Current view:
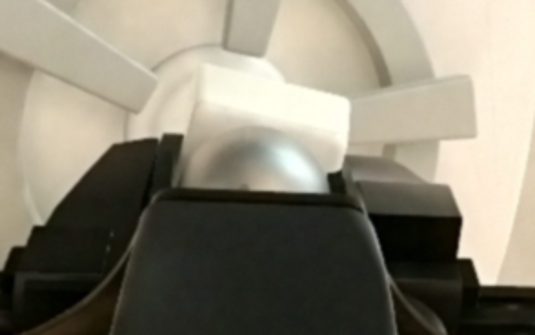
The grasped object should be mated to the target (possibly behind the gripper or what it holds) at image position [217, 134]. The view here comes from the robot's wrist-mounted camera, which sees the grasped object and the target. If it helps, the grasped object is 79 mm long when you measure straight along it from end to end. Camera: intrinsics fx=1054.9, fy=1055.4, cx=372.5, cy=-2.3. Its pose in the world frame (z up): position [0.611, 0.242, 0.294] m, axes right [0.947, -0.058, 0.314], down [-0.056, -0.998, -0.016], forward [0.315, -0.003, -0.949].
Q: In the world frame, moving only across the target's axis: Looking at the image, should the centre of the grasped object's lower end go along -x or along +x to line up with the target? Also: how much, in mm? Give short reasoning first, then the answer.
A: Move right ≈ -0.2 mm, along [1.00, -0.06, 0.00]
Move toward the bottom of the picture ≈ -0.1 mm, along [-0.06, -1.00, 0.00]
x: -0.2 × 1.0 + -0.1 × -0.06 = -0.2 mm
Answer: -x, 0.2 mm
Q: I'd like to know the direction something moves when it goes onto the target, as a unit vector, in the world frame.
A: [0.00, 0.00, -1.00]
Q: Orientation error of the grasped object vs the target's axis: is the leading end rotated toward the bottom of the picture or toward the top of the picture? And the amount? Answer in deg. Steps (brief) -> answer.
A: Leading end at x=255, y=157
30 mm back along its center line: x=254, y=174
If it were straight, that would be at x=286, y=176
The difference has a component of 3.3 px toward the top of the picture
At about 5.02 px/mm, that's 3.3 / 5.02 = 0.7 mm
Its back end leans asin(0.7 / 30) = 1° that way, so its leading end points toward the bottom of the picture
Answer: down, 1°
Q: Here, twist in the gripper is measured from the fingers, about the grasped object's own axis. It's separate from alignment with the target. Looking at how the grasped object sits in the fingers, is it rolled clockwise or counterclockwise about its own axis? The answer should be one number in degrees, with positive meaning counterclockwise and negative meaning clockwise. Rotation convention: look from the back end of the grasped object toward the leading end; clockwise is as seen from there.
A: -11
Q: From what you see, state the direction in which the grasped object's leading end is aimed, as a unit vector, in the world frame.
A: [0.21, -0.04, -0.98]
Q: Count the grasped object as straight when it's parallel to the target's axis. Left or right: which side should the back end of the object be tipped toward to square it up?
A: Right
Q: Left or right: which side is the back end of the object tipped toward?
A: Left
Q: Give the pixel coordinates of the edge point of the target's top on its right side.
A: x=280, y=131
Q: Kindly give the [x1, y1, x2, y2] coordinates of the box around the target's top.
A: [153, 69, 280, 198]
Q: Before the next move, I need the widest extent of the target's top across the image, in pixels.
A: 130 px
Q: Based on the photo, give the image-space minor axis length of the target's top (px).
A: 124 px
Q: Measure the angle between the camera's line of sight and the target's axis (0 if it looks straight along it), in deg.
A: 12°
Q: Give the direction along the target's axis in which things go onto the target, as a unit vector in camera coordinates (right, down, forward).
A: [-0.31, 0.02, 0.95]
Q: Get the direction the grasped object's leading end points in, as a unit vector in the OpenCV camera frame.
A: [-0.10, 0.04, 0.99]
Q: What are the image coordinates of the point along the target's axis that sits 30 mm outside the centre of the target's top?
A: x=239, y=147
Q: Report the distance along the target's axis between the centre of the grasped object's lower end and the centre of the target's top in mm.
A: Can't tell exactly when looking along the axis: roughly 31 to 61 mm. A look from the side would help.
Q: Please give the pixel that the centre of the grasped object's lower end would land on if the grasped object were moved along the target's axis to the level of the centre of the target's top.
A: x=218, y=134
